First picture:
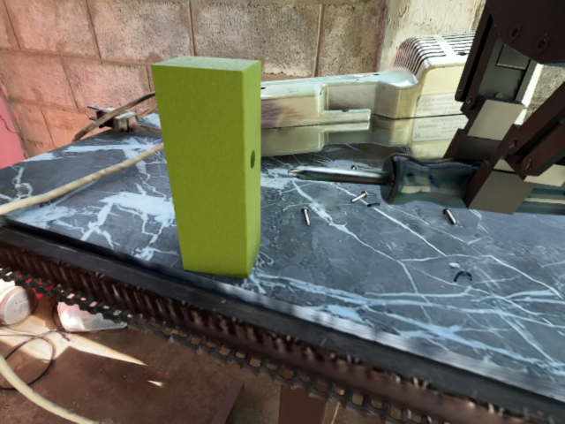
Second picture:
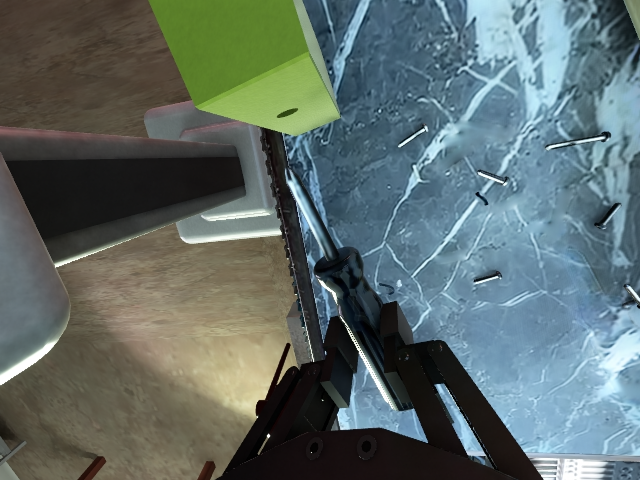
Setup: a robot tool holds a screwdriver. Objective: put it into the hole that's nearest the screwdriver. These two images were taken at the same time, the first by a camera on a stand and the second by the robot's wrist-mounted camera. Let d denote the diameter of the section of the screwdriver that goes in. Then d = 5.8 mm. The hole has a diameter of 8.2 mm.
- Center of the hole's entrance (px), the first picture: (252, 159)
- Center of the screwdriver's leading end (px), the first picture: (287, 171)
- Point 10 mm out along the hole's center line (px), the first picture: (275, 161)
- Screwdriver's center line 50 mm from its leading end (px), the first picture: (410, 180)
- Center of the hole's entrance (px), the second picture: (287, 113)
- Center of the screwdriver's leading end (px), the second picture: (286, 166)
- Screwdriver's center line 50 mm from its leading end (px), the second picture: (343, 277)
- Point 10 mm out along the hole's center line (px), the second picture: (297, 141)
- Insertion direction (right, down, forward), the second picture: [-0.33, -0.91, -0.25]
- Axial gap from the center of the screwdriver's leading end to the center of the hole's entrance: 17 mm
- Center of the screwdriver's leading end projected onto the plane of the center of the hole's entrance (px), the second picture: (269, 121)
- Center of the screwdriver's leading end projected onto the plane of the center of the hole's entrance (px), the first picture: (248, 167)
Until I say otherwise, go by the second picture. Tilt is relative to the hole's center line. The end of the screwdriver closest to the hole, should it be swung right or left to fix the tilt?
It should be swung right.
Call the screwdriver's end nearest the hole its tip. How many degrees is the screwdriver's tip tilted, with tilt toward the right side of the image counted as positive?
-7°
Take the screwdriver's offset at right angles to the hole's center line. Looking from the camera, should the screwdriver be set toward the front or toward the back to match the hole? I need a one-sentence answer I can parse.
It should be set toward the front.
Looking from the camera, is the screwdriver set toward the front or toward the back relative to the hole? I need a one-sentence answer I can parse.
It is set toward the back.
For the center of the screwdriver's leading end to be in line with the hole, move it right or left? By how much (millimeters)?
Right, 7 mm
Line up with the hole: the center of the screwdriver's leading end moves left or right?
Right
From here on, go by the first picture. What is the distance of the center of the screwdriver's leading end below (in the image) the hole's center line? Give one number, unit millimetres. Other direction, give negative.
4
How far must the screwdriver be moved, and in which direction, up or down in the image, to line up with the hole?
4 mm up
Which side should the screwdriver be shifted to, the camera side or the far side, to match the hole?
The far side, 7 mm.
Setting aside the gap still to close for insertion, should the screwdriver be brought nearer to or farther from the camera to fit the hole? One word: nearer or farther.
farther
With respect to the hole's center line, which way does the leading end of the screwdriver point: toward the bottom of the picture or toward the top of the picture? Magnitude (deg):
Down, 2 deg
